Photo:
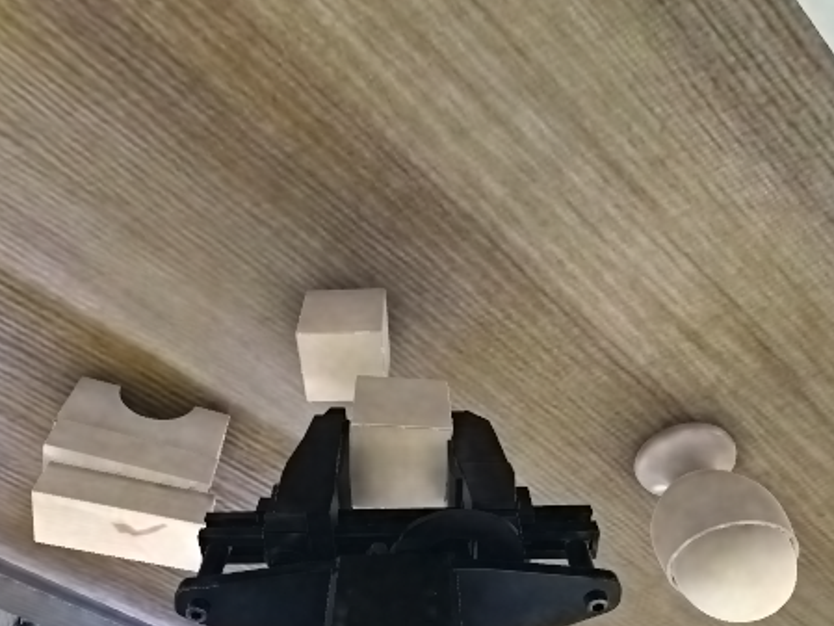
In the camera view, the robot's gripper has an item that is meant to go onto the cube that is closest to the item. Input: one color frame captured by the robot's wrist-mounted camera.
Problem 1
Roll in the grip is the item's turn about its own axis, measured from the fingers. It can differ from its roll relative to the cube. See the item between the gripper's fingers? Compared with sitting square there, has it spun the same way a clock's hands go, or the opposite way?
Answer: It has spun the same way as a clock's hands, by 5°.

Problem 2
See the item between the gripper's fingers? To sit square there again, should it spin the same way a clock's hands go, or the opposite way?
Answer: It should spin the opposite way to a clock's hands, by 5°.

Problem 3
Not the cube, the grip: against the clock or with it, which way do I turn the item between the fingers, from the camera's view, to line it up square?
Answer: against

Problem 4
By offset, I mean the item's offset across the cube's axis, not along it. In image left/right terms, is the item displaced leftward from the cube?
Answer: No

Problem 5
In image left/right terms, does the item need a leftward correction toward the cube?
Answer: Yes

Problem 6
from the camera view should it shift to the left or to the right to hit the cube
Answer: to the left

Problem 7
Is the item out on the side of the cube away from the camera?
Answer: Yes

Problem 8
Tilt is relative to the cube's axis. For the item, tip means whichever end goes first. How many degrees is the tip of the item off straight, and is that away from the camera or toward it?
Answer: 9°, away from the camera

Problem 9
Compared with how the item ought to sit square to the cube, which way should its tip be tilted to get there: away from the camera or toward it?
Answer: Toward it

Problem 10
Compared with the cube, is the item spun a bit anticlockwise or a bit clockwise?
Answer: clockwise

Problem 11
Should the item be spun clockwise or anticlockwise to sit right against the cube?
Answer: anticlockwise

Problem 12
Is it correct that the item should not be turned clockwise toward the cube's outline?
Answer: Yes
